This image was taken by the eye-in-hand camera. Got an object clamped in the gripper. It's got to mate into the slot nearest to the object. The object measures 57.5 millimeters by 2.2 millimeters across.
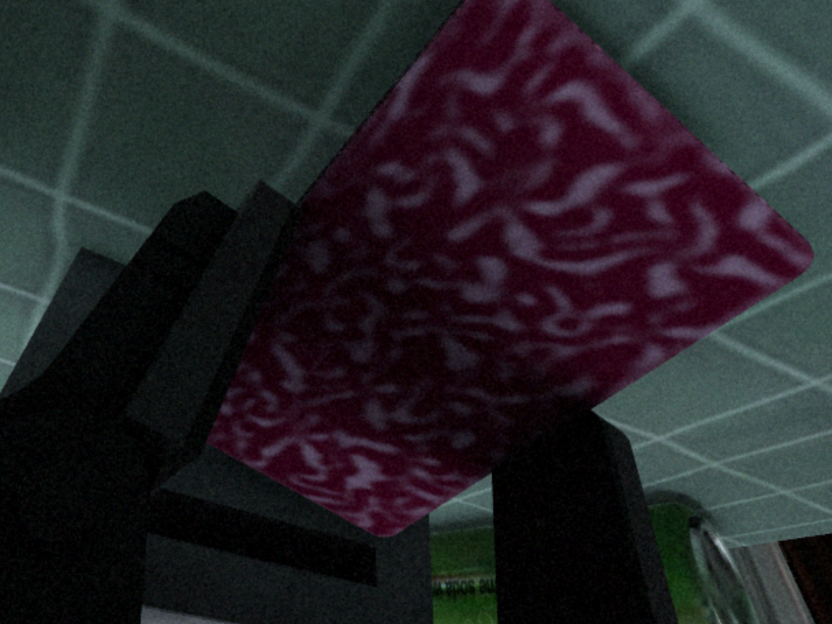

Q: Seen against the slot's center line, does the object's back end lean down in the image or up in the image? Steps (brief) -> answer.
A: Leading end at (265, 473)
50 mm back along its center line: (445, 317)
If it were straight, that would be at (437, 378)
The difference has a component of 58.6 px up in the image
At about 7.39 px/mm, that's 58.6 / 7.39 = 7.9 mm
Its back end leans asin(7.9 / 50) = 9° that way, so its leading end points down in the image
So: Up
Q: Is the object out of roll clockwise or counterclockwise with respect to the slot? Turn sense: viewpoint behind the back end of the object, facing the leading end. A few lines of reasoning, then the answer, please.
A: Across its leading end, its midline runs from (139, 404) to (376, 535)
Matched to the slot, that would run from (130, 426) to (375, 512)
So it's rolled about 10° clockwise
So: Clockwise
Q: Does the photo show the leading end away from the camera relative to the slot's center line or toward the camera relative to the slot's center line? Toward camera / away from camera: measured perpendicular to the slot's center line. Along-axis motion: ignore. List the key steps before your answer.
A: Leading end at (265, 473), slot at (255, 535)
Gap along the axis ≈ 18.1 mm
Pushed straight in, it lands at (227, 494)
Its miss has a component of 14.4 px toward the camera
Scale that way ≈ 4.42 px/mm
Offset = 14.4 / 4.42 = 3.3 mm
So: Toward
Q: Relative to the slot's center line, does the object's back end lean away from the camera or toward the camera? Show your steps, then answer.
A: Leading end at (265, 473)
50 mm back along its center line: (445, 317)
If it were straight, that would be at (437, 378)
The difference has a component of 45.2 px away from the camera
At about 4.57 px/mm, that's 45.2 / 4.57 = 9.9 mm
Its back end leans asin(9.9 / 50) = 11° that way, so its leading end points toward the camera
So: Away
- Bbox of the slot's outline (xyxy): [101, 476, 377, 587]
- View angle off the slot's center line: 27°
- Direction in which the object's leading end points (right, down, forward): [-0.59, 0.67, 0.45]
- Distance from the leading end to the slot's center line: 10.3 mm
